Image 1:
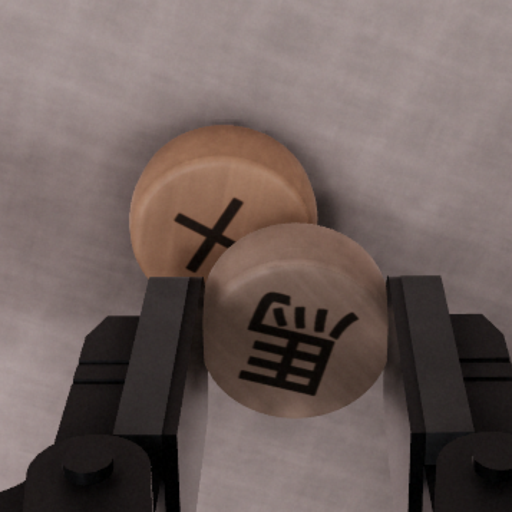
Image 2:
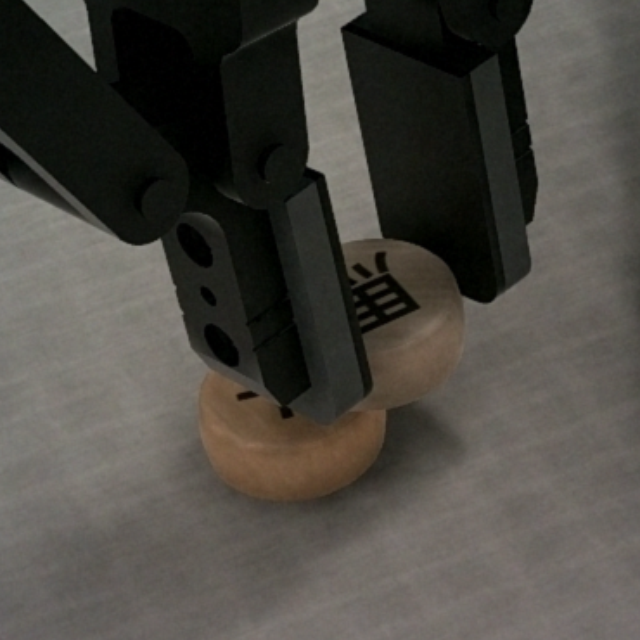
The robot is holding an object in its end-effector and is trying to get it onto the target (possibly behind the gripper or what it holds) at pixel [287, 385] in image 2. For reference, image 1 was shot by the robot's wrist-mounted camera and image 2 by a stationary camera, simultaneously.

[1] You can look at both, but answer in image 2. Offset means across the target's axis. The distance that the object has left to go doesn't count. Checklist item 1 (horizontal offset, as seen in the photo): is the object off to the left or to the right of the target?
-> Right
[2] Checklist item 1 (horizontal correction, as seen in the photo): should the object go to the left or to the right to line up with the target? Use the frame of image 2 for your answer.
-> Left
